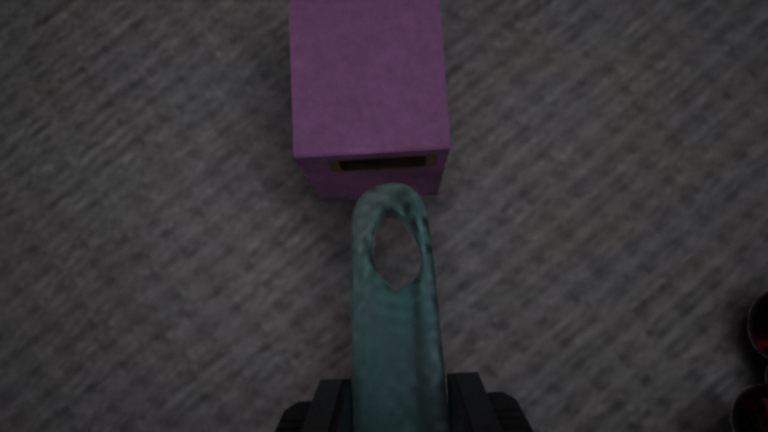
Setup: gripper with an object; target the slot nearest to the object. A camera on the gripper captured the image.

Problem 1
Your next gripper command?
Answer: Swing the object's back end 5° away from the viewer, pivoting on its leading end. Shift the object 1.2 mm to the left and 2.5 mm toward the viewer. Then slide it straight in.
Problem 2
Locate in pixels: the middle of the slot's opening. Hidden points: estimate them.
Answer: [383, 163]
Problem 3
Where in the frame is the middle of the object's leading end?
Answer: [389, 186]
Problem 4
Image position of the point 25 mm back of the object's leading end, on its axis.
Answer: [395, 285]
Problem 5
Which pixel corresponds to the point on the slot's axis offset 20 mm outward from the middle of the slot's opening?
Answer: [387, 243]
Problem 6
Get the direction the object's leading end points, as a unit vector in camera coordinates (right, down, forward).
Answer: [-0.05, -0.96, 0.26]
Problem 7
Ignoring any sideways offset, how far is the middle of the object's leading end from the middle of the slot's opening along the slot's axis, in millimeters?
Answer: 5.5 mm
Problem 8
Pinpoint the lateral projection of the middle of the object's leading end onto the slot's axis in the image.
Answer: [384, 185]
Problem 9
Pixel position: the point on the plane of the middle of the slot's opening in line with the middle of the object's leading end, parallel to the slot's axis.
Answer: [388, 165]
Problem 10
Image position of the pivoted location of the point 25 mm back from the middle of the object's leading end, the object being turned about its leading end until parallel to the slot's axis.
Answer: [395, 286]
